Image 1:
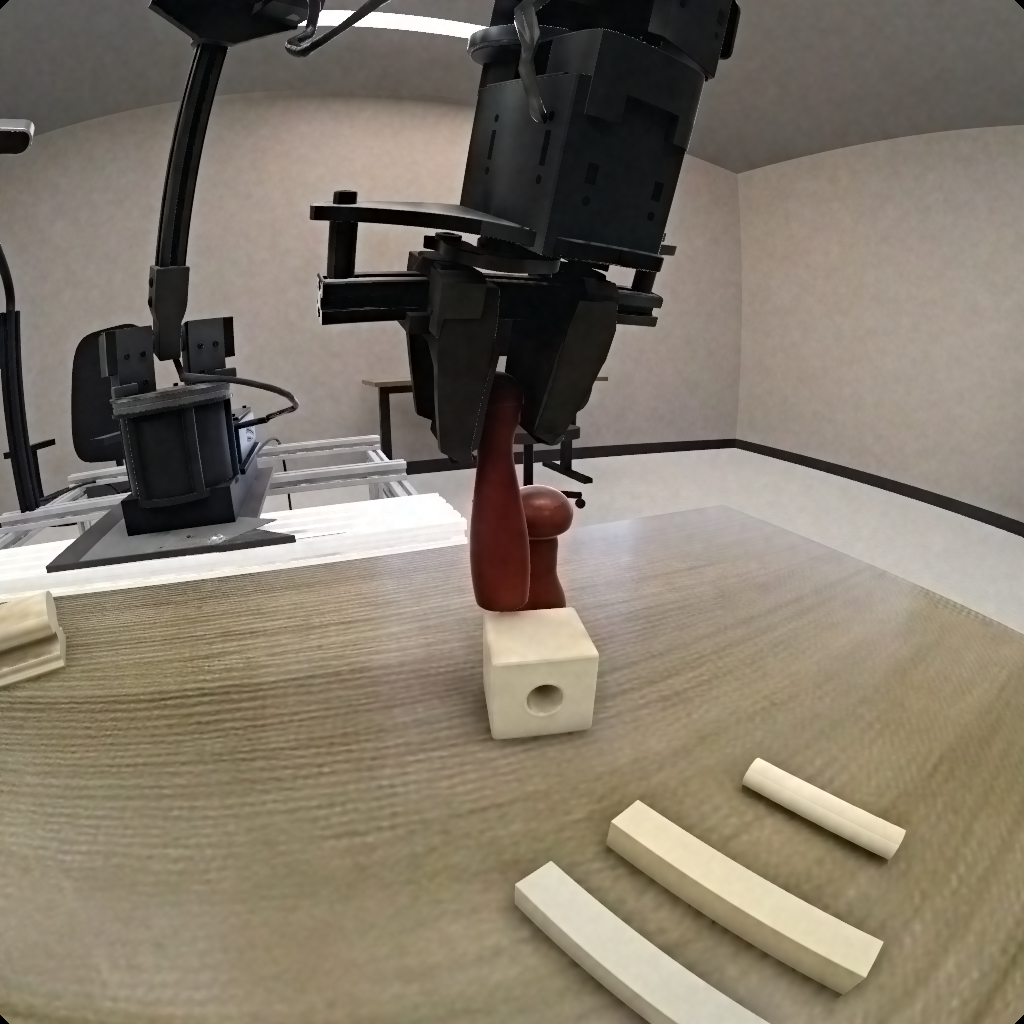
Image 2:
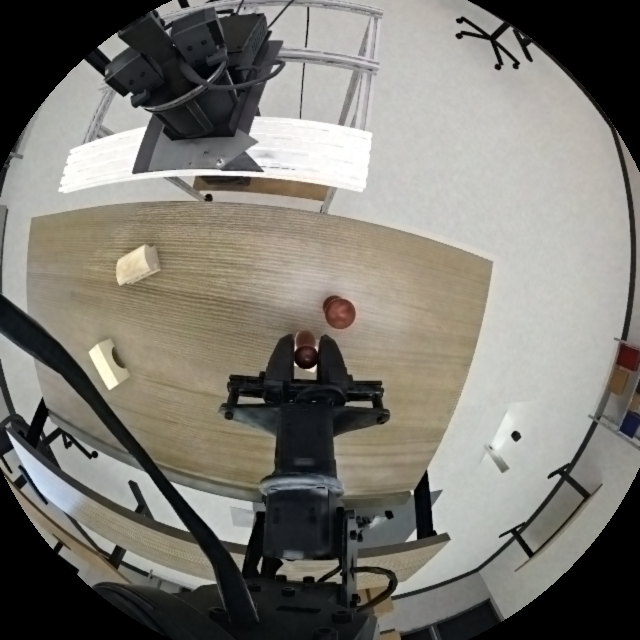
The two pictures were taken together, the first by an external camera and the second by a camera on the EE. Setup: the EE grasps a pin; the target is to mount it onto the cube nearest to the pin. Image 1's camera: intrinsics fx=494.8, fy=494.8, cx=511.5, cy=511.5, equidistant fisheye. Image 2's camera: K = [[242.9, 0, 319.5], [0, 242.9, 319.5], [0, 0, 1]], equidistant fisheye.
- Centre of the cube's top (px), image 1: (537, 631)
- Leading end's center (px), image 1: (502, 601)
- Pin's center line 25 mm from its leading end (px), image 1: (498, 527)
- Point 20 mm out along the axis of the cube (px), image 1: (538, 569)
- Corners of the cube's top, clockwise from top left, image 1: (482, 612), (574, 605), (600, 652), (492, 663)
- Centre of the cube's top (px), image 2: (306, 356)
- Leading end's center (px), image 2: (305, 337)
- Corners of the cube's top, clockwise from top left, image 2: (297, 338), (325, 349), (314, 373), (287, 363)
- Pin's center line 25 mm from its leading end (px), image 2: (305, 343)
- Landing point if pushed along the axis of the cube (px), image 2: (305, 337)
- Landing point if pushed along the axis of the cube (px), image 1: (502, 604)

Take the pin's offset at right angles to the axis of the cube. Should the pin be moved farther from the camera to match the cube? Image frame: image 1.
No

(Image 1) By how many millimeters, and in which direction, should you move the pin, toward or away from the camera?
16.9 mm toward the camera

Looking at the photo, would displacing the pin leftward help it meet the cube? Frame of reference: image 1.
No

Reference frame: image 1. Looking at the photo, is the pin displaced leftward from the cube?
Yes

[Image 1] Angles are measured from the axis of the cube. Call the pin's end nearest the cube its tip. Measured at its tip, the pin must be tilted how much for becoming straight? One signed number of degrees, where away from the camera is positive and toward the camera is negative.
+2.1°

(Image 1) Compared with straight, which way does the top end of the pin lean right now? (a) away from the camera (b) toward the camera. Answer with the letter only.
a
